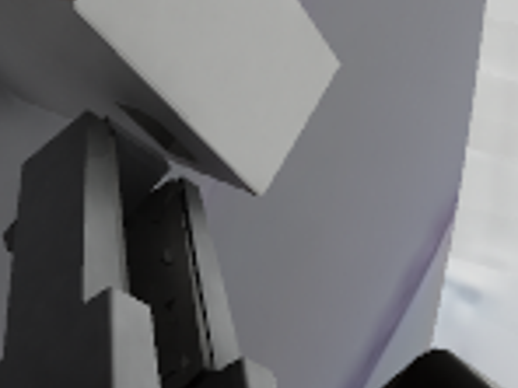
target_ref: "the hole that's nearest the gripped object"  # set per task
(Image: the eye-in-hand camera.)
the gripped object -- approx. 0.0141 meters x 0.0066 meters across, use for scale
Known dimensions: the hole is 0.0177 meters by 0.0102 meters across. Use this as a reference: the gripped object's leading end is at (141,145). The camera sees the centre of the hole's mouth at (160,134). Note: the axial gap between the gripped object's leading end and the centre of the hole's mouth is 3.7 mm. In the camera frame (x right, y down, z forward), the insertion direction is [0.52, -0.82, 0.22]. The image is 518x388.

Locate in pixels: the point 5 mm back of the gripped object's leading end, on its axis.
(121,166)

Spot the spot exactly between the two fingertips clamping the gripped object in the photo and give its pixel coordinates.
(112,180)

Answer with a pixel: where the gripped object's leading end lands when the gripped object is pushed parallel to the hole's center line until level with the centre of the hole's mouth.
(152,127)

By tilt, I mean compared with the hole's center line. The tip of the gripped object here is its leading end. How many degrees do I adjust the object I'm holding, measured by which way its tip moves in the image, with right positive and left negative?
-9°

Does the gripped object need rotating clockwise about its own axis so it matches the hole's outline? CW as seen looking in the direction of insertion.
yes

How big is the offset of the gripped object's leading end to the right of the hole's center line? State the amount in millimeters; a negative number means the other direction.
-2

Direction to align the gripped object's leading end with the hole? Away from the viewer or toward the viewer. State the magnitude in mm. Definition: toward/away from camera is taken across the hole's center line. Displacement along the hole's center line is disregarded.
Can't tell exactly from this view: probably between 3 mm toward and 10 mm away. A closer look or another angle would help.

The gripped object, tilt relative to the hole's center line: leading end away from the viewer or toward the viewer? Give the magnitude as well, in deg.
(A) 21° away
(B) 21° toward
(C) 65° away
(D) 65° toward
B

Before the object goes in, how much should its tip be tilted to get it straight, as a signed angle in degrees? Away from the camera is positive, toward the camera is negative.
+21°
